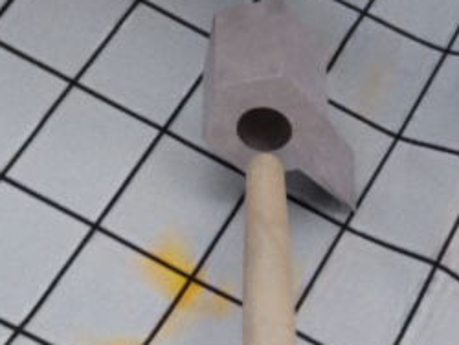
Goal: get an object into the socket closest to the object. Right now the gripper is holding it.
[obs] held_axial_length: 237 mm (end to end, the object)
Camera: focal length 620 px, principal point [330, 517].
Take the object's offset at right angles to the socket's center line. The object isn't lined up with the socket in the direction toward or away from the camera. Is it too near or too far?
Too far

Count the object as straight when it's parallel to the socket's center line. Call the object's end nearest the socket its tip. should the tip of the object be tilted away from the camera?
no

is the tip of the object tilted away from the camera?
yes

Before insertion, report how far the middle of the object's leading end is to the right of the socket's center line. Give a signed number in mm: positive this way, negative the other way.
0

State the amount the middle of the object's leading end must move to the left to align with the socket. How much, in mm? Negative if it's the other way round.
0

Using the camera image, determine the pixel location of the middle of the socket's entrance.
[264, 130]

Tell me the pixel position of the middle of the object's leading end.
[265, 169]

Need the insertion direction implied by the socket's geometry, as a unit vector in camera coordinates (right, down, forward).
[-0.03, -0.98, 0.22]

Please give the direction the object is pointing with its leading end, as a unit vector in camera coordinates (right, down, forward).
[-0.05, -0.90, 0.44]

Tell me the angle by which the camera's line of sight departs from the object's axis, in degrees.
34°

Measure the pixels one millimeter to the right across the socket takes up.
3.2

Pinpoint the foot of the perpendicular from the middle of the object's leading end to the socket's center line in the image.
[264, 164]

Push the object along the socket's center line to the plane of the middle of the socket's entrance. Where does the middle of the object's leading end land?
[264, 135]
